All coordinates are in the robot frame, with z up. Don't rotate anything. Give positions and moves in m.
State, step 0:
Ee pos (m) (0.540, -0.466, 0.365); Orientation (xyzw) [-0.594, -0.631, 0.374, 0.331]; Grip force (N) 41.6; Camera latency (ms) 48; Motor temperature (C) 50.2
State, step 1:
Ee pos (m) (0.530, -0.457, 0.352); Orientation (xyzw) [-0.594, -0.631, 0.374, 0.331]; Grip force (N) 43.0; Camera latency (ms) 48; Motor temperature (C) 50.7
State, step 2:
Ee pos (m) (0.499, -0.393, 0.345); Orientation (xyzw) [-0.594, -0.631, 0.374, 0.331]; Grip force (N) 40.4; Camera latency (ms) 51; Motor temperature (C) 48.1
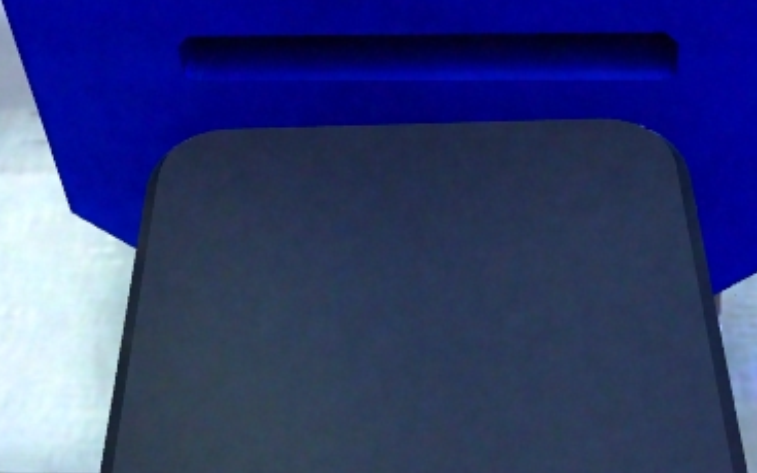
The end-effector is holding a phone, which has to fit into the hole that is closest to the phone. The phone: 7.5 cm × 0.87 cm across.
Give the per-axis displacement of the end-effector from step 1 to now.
(-0.031, 0.064, -0.007)
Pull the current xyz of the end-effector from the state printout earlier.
(0.499, -0.393, 0.345)
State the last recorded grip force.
40.4 N
